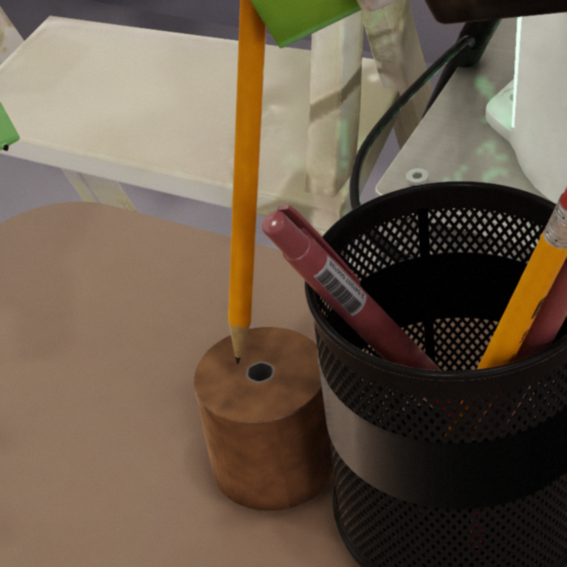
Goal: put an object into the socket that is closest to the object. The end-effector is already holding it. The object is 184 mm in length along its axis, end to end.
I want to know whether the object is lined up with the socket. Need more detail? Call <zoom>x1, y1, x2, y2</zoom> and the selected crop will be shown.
<zoom>180, 270, 310, 400</zoom>
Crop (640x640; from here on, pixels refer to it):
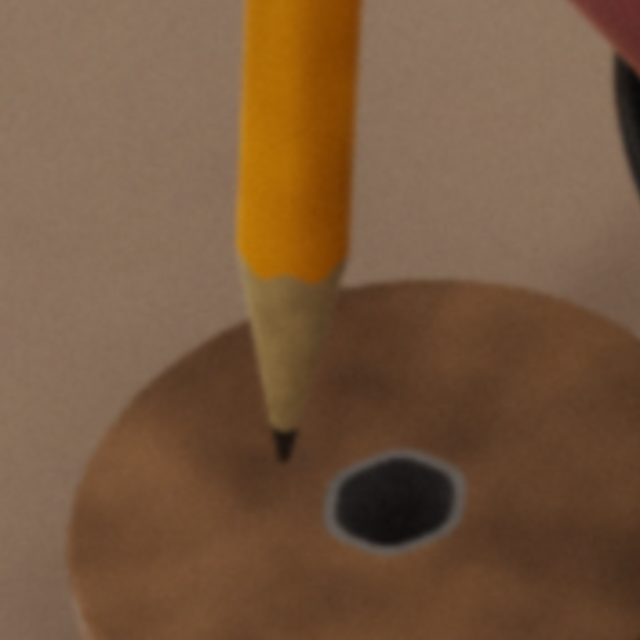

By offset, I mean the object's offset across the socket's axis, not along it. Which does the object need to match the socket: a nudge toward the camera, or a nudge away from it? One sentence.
It needs a nudge toward the camera.

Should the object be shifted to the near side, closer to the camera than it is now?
Yes

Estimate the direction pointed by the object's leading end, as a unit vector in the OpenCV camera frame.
[-0.05, 0.78, 0.62]

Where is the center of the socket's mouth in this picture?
(394, 501)

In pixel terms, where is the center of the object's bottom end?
(283, 460)

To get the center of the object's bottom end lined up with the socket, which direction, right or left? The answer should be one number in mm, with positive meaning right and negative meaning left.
6.6

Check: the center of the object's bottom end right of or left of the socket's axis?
left

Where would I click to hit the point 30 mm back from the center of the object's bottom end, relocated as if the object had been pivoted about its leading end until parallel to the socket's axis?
(219, 114)

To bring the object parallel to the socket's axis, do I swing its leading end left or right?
right

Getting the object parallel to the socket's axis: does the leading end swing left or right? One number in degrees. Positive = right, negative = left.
10

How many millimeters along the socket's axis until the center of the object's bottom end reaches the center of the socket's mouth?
3.0 mm

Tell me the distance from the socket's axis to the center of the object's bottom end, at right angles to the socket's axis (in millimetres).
7.1 mm

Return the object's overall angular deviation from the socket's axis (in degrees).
10°
